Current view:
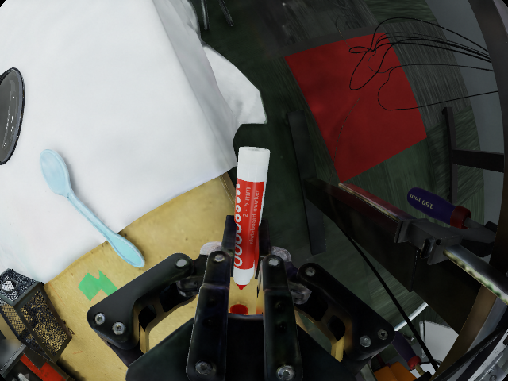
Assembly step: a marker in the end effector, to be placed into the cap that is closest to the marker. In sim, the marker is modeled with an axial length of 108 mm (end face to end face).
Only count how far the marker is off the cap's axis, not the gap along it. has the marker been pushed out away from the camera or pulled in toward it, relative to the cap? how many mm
pulled in toward the camera, 4.0 mm
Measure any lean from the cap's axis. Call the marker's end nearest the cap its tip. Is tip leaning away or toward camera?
away
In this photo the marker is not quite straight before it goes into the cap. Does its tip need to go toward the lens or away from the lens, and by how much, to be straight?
Toward the lens, 7°
